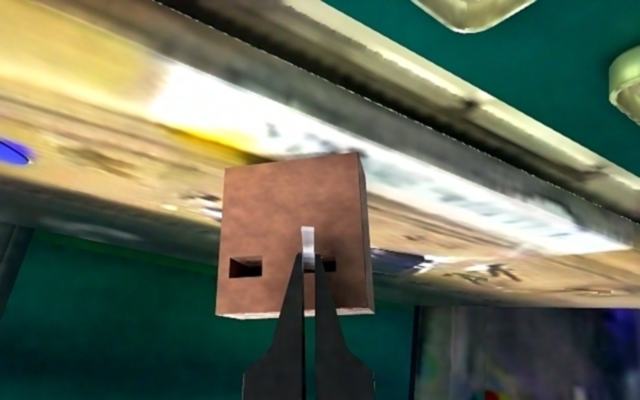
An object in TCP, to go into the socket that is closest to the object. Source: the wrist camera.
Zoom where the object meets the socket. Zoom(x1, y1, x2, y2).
zoom(240, 210, 360, 330)
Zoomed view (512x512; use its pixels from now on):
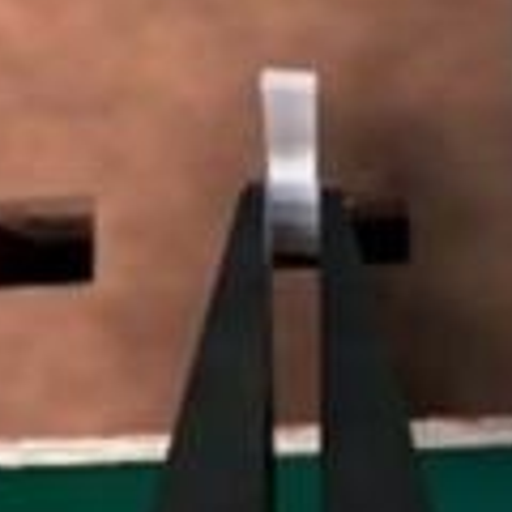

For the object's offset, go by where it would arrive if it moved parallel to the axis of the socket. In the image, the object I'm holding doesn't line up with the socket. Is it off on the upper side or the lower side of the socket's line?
lower

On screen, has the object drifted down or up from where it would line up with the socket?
Down

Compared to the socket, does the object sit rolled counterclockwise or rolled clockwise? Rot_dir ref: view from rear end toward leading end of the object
clockwise

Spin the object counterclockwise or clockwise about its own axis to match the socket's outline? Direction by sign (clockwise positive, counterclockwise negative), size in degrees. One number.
-5

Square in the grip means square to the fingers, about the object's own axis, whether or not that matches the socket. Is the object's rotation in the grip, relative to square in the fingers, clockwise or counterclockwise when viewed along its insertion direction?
Clockwise

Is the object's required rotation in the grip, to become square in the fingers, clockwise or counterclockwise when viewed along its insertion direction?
Counterclockwise

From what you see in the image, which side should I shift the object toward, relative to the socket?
The right

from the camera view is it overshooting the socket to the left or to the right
to the left

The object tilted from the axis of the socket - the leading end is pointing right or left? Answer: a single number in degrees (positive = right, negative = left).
-13

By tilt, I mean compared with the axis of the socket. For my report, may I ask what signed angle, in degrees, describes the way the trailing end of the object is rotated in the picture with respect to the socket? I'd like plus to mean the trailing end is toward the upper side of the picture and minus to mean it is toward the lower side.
+5°

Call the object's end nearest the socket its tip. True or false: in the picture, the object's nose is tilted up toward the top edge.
False
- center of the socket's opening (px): (331, 220)
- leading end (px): (295, 235)
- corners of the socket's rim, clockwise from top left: (256, 180), (406, 168), (409, 262), (257, 272)
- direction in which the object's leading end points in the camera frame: [-0.01, 0.43, 0.90]
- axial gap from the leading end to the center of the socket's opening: 4 mm
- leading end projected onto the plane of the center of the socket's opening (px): (310, 247)
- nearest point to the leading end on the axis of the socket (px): (317, 208)
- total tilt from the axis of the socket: 14°
